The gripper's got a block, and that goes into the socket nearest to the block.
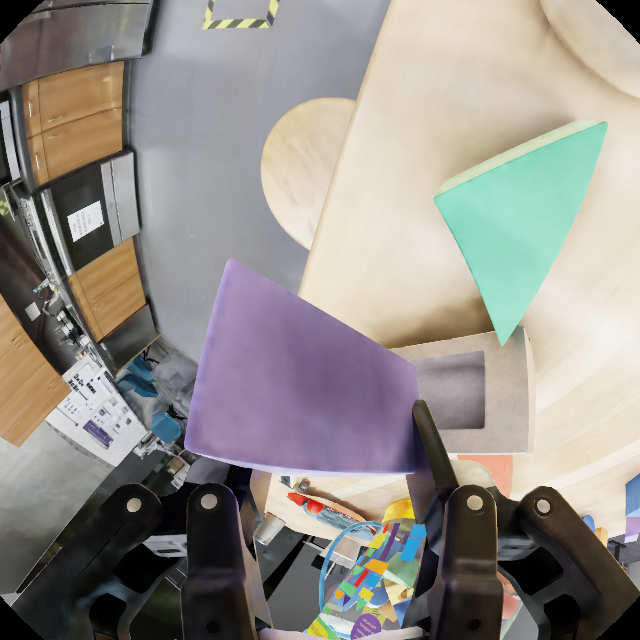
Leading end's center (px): [339, 431]
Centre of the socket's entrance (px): [418, 393]
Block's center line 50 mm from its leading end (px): [228, 404]
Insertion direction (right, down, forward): [0.71, 0.38, 0.60]
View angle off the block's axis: 43°
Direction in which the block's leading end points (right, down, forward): [0.71, 0.39, 0.59]
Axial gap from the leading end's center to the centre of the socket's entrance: 51.0 mm
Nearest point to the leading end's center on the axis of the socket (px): [361, 369]
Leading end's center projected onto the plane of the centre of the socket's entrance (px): [401, 441]
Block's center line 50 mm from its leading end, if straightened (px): [229, 406]

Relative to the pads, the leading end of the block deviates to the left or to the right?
Right

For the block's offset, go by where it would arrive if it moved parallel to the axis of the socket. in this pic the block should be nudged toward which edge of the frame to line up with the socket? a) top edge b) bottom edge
a

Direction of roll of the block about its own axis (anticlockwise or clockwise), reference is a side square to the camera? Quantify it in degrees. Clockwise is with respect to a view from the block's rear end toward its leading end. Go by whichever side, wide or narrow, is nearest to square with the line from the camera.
Anticlockwise, 15°

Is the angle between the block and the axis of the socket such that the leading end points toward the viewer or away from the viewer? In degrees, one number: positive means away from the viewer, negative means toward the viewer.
0

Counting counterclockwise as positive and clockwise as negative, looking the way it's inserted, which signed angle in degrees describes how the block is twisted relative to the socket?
11°

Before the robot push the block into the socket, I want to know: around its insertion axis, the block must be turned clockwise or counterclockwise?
Clockwise

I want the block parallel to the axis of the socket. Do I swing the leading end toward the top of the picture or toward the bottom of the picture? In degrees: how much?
0°
